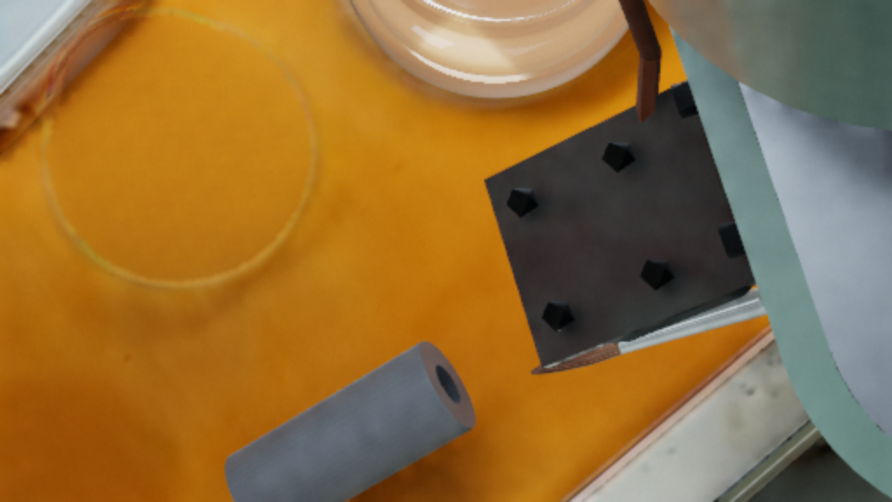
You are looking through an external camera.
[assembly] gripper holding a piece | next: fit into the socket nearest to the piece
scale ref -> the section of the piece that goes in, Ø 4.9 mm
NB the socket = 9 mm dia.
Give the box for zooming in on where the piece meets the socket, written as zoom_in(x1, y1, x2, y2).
zoom_in(350, 122, 730, 502)
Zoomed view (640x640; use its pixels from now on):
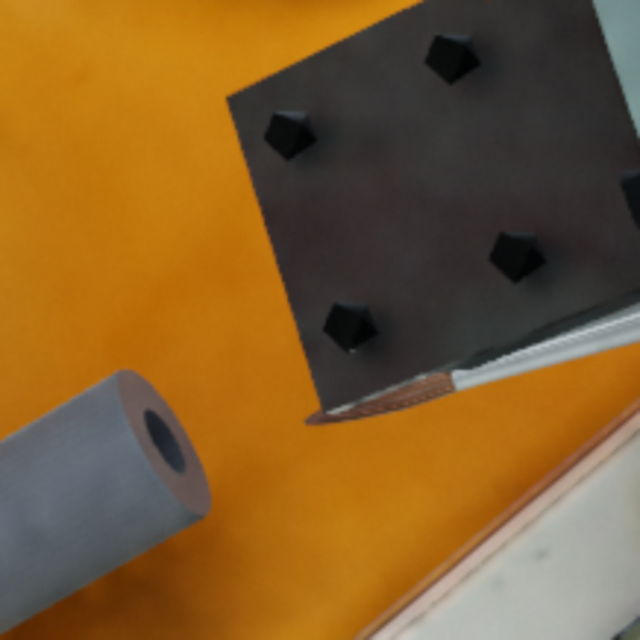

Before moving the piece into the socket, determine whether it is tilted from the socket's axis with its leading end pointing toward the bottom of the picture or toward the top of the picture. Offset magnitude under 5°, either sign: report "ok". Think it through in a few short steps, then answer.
Leading end at (304, 422)
30 mm back along its center line: (546, 347)
If it were straight, that would be at (522, 296)
The difference has a component of 56.2 px toward the bottom of the picture
At about 8.65 px/mm, that's 56.2 / 8.65 = 6.5 mm
Its rear end leans asin(6.5 / 30) = 13° that way, so its leading end points toward the top of the picture
=> Up

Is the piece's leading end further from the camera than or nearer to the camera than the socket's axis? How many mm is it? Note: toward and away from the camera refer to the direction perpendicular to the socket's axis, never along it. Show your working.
Leading end at (304, 422), socket at (165, 441)
Gap along the axis ≈ 16.1 mm
Pushed straight in, it lands at (191, 487)
Its miss has a component of 0.2 px further from the camera
Scale that way ≈ 2.35 px/mm
Offset = 0.2 / 2.35 = 0.1 mm
=> 0.1 mm further

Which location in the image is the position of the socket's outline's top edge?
(146, 409)

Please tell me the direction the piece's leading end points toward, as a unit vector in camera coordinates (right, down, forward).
[-0.93, 0.31, 0.20]

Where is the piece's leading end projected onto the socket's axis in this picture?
(277, 376)
